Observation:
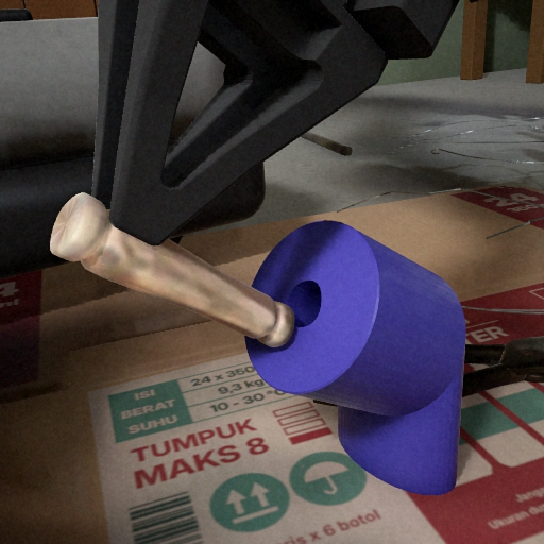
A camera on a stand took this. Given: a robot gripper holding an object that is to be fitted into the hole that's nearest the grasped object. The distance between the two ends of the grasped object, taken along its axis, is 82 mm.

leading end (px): (279, 326)
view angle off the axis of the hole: 45.1 deg
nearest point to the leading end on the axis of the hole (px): (299, 302)
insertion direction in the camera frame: [0.70, 0.29, 0.65]
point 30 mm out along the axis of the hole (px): (238, 278)

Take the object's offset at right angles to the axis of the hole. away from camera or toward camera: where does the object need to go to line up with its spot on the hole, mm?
toward camera, 5 mm

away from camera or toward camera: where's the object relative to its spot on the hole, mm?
away from camera, 5 mm
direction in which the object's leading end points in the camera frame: [0.65, 0.38, 0.66]
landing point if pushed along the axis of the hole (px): (284, 328)

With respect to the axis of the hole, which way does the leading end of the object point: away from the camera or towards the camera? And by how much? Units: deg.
1.1 deg away

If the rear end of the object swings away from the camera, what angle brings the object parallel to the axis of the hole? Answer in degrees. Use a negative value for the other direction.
1.1

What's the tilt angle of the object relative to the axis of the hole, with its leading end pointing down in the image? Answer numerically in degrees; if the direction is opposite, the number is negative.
5.5

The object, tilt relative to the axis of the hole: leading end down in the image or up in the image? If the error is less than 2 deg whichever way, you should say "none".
down
